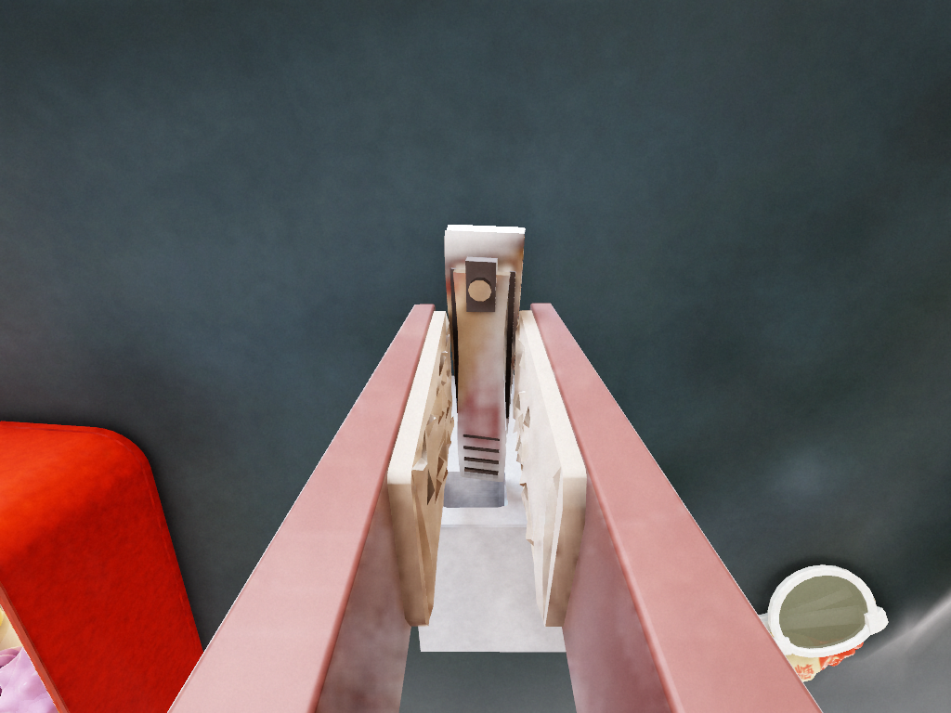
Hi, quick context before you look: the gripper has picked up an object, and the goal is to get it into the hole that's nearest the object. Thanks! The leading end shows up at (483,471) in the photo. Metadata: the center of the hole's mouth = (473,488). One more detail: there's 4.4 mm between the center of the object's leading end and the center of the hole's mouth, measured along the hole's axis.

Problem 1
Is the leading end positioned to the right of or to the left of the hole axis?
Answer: Right
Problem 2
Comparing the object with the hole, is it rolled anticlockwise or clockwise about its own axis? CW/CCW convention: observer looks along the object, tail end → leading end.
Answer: Clockwise
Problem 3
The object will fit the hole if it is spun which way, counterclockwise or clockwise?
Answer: counterclockwise
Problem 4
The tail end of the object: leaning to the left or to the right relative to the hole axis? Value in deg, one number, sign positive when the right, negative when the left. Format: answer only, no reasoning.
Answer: 0.0
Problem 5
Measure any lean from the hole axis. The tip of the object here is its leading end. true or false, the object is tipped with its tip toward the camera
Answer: false
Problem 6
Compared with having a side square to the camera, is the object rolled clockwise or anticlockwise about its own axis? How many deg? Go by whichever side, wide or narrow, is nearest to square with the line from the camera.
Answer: 7.9 deg clockwise
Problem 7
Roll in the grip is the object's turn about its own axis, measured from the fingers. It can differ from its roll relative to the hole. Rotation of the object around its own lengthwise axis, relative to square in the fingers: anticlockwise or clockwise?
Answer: Clockwise
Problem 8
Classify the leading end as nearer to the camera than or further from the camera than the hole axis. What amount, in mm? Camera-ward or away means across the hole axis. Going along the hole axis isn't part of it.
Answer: 0 mm
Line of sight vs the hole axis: 49.7 deg
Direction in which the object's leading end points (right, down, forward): [0.01, 0.80, 0.60]
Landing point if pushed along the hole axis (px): (483,487)
